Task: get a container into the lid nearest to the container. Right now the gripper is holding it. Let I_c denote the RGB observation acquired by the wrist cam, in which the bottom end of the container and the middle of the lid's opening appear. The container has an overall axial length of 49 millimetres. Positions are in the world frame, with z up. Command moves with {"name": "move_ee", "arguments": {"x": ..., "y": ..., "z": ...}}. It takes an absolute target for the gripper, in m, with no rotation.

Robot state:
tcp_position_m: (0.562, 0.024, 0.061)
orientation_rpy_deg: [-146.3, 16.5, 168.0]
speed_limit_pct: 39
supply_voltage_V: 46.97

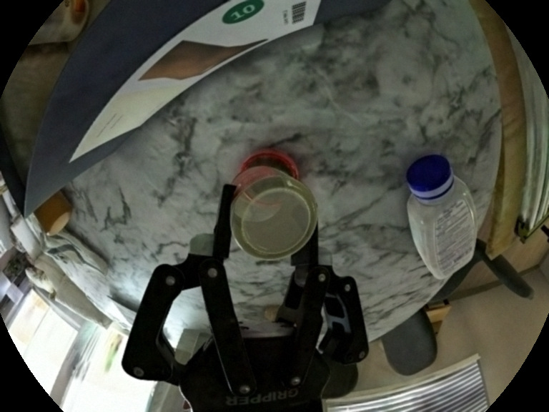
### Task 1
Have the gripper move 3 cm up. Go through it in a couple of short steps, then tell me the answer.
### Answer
Now at (0.562, 0.024, 0.061)
Move by (0.000, 0.000, 0.030)
x: 0.562 + 0.000 = 0.562
y: 0.024 + 0.000 = 0.024
z: 0.061 + 0.030 = 0.091
So: {"name": "move_ee", "arguments": {"x": 0.562, "y": 0.024, "z": 0.091}}
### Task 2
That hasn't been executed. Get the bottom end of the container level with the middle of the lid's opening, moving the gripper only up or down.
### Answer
{"name": "move_ee", "arguments": {"x": 0.562, "y": 0.024, "z": 0.047}}
